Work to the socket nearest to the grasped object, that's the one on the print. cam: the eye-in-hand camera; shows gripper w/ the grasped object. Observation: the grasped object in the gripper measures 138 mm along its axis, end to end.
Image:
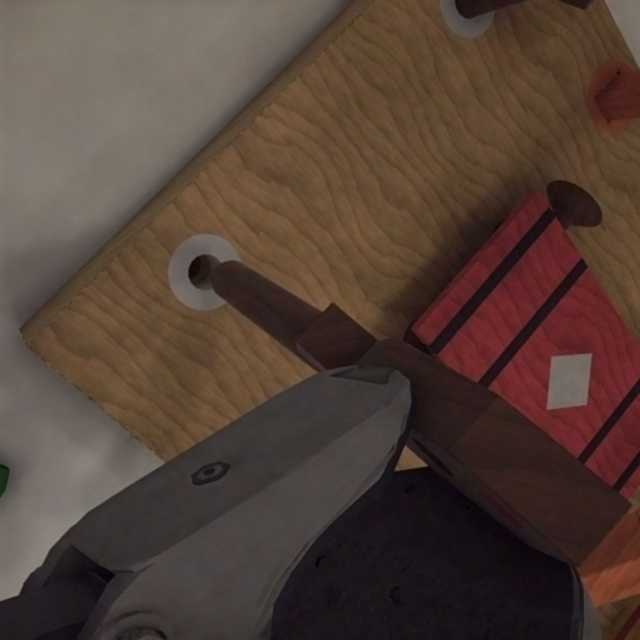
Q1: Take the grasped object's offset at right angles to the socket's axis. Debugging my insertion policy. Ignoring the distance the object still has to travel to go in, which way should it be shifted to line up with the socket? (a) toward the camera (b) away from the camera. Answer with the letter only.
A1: b
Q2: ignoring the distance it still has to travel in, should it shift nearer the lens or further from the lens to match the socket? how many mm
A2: further from the lens, 4 mm
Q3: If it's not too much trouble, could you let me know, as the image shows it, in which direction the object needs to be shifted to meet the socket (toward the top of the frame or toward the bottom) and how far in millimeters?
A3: Toward the bottom of the frame, 1 mm
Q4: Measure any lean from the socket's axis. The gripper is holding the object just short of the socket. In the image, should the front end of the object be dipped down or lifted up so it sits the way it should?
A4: down
